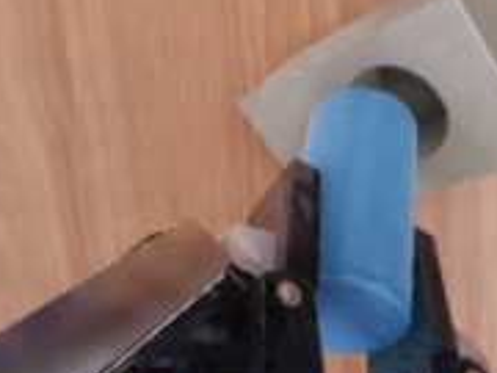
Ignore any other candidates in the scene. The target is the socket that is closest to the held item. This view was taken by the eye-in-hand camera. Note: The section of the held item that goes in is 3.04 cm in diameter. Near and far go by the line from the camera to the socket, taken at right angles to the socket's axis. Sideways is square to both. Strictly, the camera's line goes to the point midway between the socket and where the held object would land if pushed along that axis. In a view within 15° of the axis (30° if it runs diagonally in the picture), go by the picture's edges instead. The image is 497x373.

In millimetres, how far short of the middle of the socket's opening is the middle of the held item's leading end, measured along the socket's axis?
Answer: 10.7 mm
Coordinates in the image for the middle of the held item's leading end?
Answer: (363, 128)
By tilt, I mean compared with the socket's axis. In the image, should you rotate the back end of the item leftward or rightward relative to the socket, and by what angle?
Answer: Leftward, 20°
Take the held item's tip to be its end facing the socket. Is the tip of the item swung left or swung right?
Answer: It's swung left.
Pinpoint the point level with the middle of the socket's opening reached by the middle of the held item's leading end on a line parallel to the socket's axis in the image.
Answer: (378, 109)
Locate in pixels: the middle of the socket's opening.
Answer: (394, 115)
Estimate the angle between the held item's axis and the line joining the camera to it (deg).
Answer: 41
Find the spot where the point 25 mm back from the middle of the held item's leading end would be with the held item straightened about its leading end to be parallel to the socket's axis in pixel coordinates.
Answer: (322, 180)
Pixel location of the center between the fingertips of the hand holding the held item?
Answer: (342, 221)
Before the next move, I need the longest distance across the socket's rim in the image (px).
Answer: 111
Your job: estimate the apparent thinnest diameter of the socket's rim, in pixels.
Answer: 87
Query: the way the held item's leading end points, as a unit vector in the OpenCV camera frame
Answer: [0.09, -0.67, 0.73]
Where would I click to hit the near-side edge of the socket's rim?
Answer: (423, 78)
